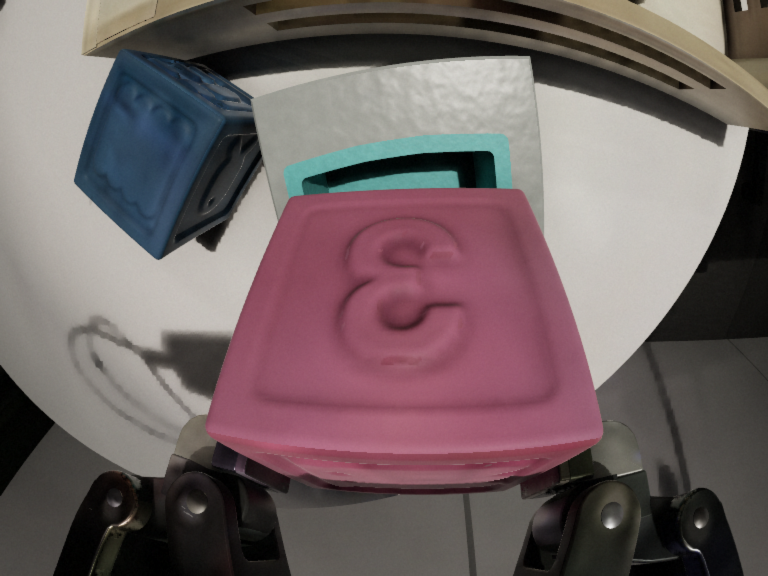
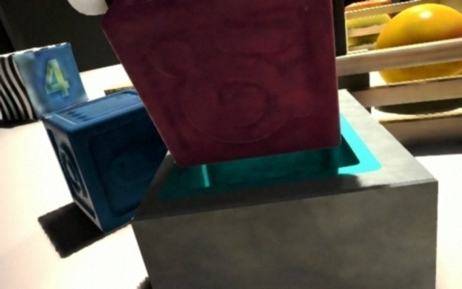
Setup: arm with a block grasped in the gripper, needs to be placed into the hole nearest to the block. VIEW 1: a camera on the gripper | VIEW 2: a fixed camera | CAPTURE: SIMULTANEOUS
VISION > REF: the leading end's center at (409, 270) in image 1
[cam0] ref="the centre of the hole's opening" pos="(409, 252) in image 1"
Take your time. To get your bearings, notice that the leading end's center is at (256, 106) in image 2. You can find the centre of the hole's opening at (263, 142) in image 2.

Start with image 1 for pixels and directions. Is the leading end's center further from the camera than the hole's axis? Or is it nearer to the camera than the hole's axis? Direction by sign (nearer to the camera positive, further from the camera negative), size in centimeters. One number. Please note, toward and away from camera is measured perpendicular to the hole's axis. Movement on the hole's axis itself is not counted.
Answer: 0.02
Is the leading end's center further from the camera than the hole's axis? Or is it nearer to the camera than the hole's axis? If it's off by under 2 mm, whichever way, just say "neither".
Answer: neither
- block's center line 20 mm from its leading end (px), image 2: (243, 59)
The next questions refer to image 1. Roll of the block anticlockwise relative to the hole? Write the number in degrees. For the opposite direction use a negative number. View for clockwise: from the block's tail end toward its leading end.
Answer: -6
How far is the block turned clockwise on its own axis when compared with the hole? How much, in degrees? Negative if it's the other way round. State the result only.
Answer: 6
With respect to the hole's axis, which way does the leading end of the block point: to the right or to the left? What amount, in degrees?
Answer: 2 deg right
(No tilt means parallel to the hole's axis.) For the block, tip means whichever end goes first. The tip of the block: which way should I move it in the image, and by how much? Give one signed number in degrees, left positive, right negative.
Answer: 2°
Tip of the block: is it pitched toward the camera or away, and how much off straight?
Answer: Toward, 23°
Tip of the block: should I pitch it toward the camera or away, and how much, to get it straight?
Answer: Away, 23°
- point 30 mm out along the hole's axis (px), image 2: (250, 63)
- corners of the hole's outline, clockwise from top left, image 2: (199, 128), (324, 108), (362, 164), (175, 191)
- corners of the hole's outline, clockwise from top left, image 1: (299, 174), (492, 146), (500, 321), (340, 340)
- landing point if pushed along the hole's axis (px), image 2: (262, 142)
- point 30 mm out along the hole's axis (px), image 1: (411, 298)
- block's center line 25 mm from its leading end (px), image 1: (408, 352)
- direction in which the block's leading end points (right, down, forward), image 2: [0.25, 0.68, 0.68]
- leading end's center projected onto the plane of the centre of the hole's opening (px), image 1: (408, 252)
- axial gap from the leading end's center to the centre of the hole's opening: 1.44 cm
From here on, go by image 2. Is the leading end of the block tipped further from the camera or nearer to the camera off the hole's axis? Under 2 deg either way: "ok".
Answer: further
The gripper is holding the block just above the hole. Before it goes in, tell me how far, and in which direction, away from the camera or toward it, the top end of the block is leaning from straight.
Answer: 23 degrees, toward the camera
